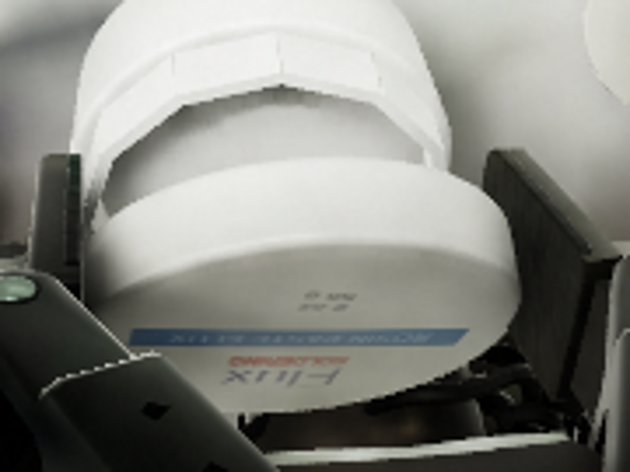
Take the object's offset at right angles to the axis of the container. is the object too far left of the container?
no

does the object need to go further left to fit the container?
yes

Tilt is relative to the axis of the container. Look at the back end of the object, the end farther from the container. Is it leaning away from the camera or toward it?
Away

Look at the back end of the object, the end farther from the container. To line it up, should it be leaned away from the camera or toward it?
Toward it
